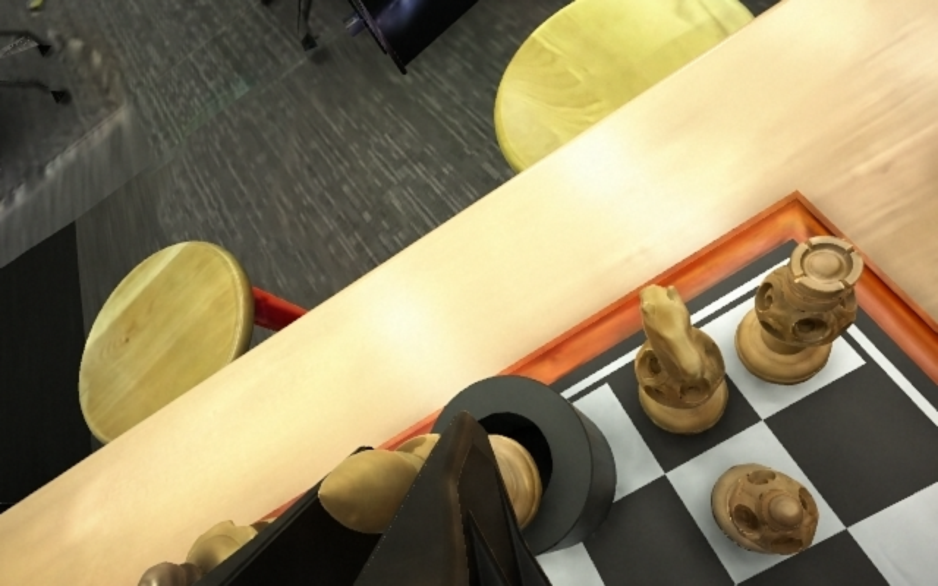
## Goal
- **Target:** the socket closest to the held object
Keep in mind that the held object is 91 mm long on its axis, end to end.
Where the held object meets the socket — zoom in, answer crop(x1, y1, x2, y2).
crop(160, 186, 560, 586)
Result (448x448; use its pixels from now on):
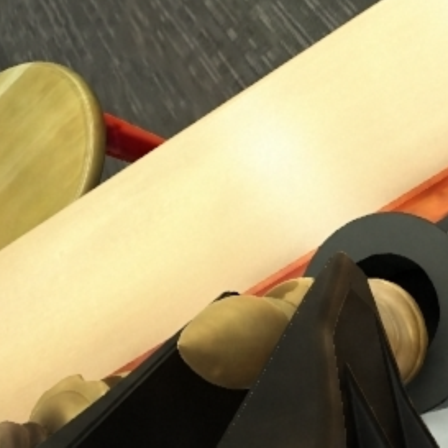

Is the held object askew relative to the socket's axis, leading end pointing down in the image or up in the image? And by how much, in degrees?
4 degrees up

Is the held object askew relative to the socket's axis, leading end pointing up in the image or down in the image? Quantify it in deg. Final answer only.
4 degrees up

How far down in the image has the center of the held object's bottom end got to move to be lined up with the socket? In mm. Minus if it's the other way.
-7

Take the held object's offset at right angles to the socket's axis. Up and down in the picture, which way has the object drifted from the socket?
Down

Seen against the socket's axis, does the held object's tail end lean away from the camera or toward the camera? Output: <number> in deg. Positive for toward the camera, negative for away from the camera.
+2

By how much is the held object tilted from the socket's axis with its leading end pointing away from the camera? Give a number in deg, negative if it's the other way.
+2
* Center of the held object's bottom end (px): (374, 335)
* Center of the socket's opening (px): (384, 309)
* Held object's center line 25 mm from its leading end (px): (341, 338)
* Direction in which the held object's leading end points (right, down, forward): [0.35, 0.29, 0.89]
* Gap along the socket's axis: 3 mm
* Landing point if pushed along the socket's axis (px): (377, 335)
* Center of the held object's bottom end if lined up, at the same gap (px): (381, 308)
